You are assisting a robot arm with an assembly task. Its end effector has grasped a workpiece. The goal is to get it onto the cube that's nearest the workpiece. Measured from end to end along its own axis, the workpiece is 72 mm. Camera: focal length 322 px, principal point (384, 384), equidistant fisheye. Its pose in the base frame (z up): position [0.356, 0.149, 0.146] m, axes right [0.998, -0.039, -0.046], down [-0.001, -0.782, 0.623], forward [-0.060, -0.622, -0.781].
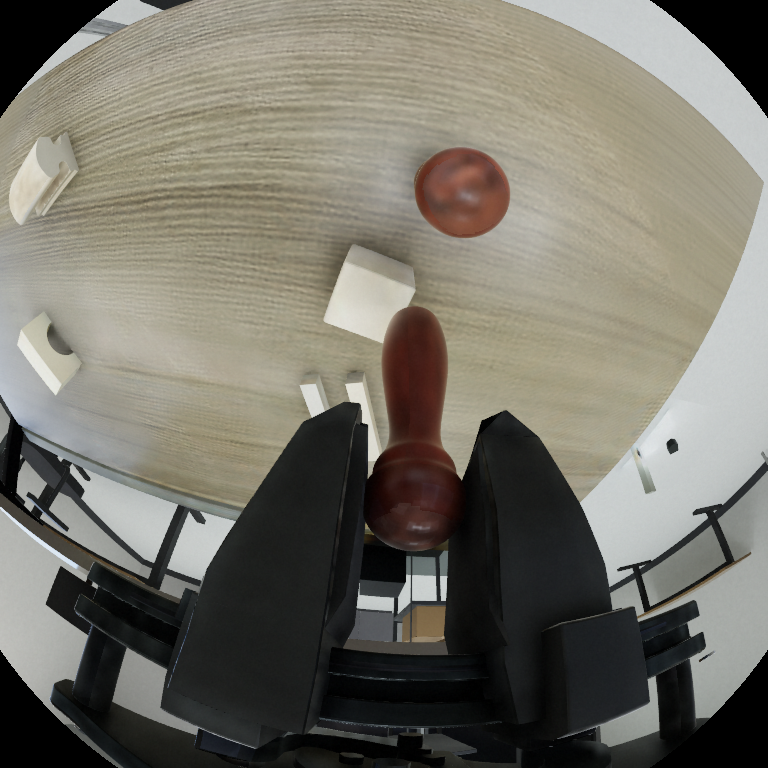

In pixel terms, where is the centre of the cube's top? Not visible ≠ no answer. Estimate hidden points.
(367, 306)
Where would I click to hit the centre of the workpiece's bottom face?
(414, 328)
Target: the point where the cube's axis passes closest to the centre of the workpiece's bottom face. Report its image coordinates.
(360, 336)
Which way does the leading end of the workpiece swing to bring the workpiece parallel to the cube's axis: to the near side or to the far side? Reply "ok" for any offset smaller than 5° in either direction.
ok
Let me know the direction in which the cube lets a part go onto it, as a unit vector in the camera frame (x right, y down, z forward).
[0.05, -0.62, 0.78]
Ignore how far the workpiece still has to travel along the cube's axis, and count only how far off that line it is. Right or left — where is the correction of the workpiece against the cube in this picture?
Left
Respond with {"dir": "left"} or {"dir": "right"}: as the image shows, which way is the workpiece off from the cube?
{"dir": "right"}
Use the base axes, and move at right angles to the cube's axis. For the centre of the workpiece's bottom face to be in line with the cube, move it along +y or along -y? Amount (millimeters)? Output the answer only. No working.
2.7 mm -y
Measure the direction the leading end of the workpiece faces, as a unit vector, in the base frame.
[0.03, -0.03, -1.00]
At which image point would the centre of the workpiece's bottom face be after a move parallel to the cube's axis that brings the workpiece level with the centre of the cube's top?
(412, 299)
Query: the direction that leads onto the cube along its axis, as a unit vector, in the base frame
[0.00, 0.00, -1.00]
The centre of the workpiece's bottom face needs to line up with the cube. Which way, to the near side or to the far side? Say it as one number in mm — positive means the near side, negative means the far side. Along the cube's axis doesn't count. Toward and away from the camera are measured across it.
-4.4
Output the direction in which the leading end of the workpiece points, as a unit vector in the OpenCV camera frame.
[0.07, -0.60, 0.80]
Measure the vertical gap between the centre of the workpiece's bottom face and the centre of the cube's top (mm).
24.1
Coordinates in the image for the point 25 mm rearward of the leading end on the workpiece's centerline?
(414, 372)
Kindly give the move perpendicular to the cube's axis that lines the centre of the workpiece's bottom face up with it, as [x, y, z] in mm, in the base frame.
[-17.7, -2.7, 0.0]
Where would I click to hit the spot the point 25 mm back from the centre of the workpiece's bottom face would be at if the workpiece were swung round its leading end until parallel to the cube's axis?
(417, 374)
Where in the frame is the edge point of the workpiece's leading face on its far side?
(411, 350)
